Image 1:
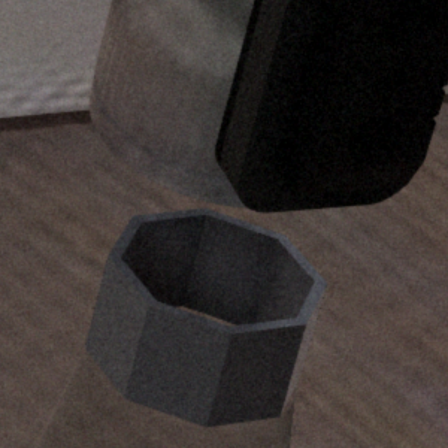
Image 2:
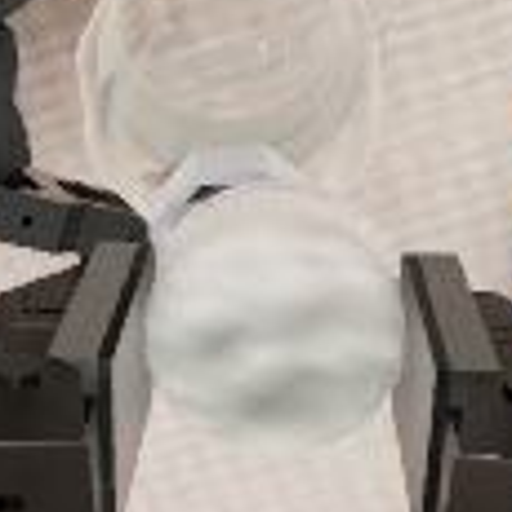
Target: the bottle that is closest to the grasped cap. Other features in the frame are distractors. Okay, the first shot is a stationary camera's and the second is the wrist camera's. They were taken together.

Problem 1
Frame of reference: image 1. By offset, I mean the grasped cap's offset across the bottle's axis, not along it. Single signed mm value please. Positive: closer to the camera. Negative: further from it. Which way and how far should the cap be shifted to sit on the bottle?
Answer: 3.4

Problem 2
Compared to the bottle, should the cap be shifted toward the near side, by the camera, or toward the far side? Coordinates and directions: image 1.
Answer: Toward the near side, 3.4 mm.

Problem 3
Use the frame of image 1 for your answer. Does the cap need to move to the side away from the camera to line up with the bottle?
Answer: No

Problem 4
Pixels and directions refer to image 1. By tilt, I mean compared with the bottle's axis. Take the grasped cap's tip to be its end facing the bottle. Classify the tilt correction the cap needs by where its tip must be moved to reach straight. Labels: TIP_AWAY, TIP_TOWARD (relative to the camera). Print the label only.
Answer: TIP_TOWARD

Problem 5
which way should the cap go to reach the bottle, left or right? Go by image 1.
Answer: right
